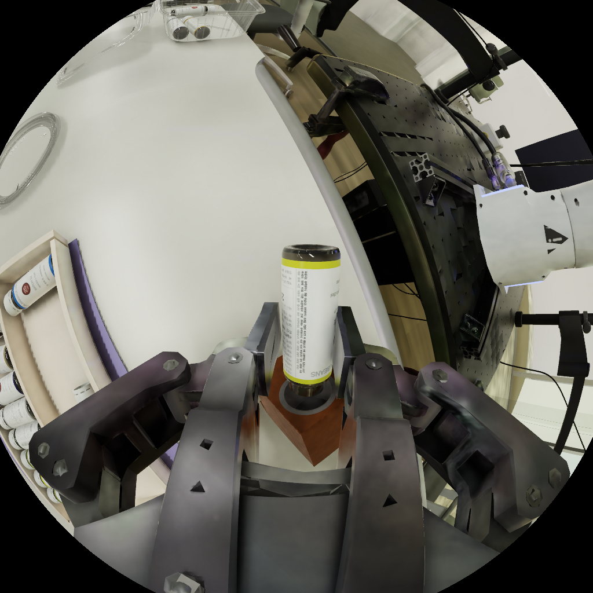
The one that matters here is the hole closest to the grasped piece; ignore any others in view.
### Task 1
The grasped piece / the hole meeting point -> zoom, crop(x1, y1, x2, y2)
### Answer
crop(160, 230, 410, 480)
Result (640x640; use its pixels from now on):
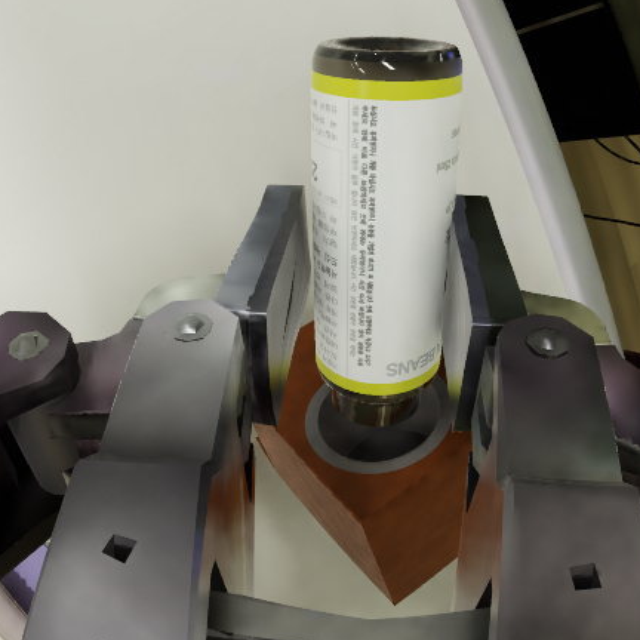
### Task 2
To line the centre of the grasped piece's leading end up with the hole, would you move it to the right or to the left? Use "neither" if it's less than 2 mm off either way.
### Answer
neither
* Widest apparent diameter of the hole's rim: 124 px
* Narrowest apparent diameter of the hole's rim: 92 px
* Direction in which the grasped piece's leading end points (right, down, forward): [-0.01, 0.95, 0.33]
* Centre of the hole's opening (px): (378, 412)
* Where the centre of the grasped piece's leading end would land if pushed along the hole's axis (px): (380, 412)
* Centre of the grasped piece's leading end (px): (376, 396)
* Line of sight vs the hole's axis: 40°
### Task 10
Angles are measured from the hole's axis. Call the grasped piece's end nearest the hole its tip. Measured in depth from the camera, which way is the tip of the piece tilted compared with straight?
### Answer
Toward the camera
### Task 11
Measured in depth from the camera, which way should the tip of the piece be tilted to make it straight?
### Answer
Away from the camera
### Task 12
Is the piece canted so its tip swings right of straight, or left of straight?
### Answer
Left
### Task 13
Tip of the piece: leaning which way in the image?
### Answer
Left
